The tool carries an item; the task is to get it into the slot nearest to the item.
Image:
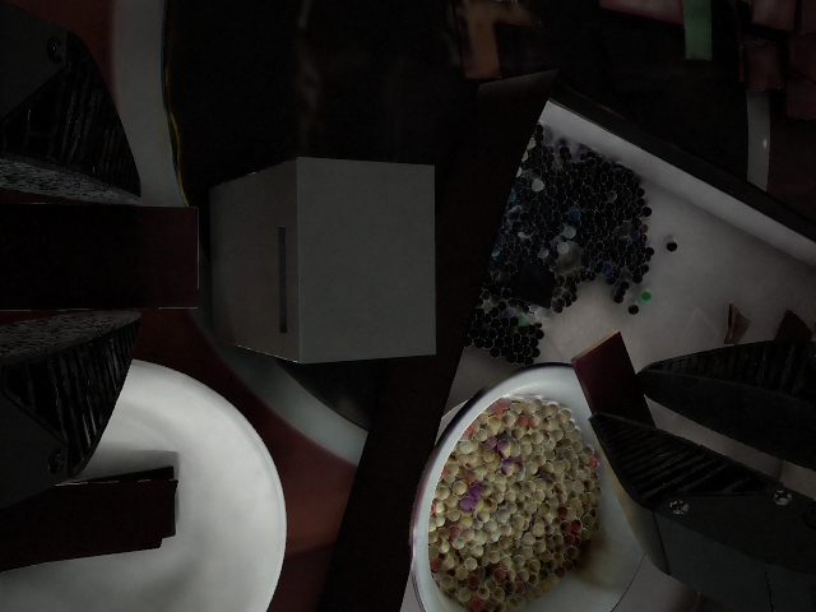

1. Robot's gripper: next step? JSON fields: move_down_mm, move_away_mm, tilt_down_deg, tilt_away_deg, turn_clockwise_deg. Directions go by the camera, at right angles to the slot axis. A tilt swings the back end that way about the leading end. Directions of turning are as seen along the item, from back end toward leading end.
{"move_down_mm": 6.0, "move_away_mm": -2.9, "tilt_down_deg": 1, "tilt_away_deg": -8, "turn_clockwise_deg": -3}
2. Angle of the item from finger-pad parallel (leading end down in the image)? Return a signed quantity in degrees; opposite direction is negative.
-1
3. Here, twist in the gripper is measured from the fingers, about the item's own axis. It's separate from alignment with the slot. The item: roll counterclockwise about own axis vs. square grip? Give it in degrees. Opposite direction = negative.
-2
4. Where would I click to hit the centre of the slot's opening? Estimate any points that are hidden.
(282, 280)
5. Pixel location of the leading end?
(198, 257)
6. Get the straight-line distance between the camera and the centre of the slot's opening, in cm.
21.4 cm
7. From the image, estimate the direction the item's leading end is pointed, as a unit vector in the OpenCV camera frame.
[0.93, -0.01, 0.37]
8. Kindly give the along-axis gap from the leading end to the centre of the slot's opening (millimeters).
21.5
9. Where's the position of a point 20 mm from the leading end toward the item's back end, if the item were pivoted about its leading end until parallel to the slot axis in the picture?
(116, 257)
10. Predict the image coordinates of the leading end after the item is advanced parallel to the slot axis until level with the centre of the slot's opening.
(278, 257)
